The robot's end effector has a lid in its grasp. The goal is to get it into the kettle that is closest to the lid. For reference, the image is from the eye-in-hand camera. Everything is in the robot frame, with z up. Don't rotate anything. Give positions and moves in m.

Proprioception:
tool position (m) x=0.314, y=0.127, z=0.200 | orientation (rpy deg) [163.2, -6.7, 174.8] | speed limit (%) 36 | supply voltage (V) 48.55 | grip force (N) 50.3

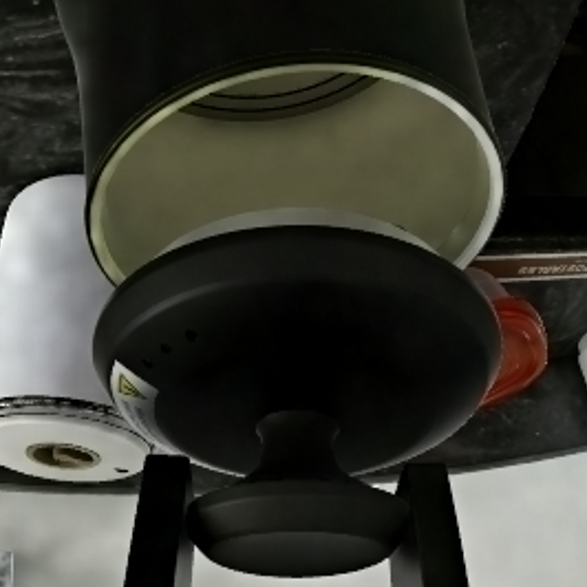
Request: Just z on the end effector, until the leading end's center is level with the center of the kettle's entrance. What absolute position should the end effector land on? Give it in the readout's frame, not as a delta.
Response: x=0.314, y=0.127, z=0.191

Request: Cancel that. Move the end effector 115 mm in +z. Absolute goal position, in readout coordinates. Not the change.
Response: x=0.314, y=0.127, z=0.315
